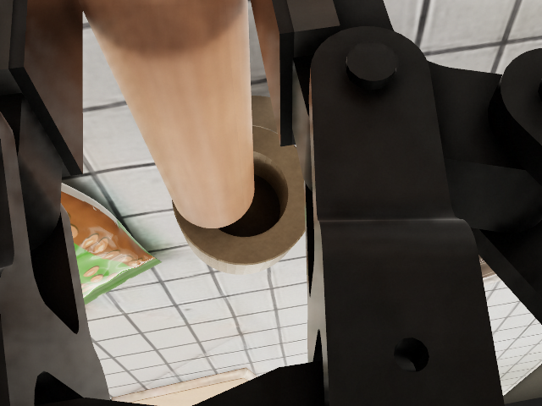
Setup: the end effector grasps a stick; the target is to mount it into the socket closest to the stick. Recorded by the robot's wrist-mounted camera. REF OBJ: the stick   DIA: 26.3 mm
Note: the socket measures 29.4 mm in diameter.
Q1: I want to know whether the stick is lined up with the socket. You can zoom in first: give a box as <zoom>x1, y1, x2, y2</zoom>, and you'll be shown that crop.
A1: <zoom>100, 80, 330, 310</zoom>
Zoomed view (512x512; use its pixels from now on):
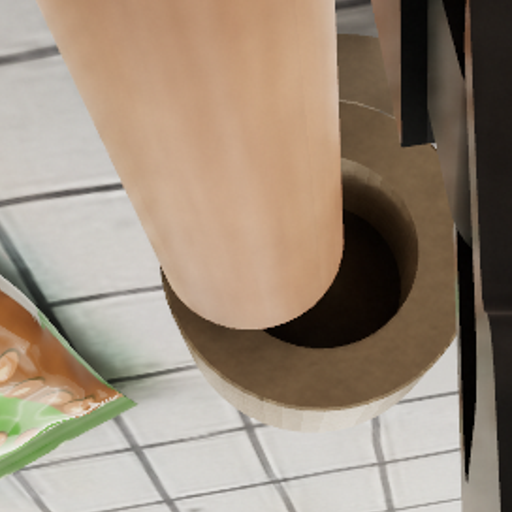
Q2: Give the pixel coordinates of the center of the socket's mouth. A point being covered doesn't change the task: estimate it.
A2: [320, 250]
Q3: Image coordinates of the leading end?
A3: [252, 244]
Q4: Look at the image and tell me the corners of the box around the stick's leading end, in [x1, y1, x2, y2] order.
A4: [162, 161, 341, 331]
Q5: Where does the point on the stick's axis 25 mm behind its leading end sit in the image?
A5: [238, 186]
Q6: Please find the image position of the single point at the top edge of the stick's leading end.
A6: [254, 160]
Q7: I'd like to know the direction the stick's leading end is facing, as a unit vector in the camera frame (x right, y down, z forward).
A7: [-0.01, 0.28, 0.96]
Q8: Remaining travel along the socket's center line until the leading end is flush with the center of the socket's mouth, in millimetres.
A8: Can't tell exactly from nearly end-on: about 0 to 19 mm. A look from the side would settle it.
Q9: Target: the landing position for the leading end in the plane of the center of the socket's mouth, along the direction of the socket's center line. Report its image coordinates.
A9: [253, 252]
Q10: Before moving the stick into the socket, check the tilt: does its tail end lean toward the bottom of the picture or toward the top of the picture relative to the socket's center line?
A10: Up
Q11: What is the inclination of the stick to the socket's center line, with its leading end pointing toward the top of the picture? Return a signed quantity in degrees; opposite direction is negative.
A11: -6
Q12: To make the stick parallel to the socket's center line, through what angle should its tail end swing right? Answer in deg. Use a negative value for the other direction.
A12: 3
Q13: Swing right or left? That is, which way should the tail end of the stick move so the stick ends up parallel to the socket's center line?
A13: Right
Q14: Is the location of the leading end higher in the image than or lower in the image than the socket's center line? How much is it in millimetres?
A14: 0 mm
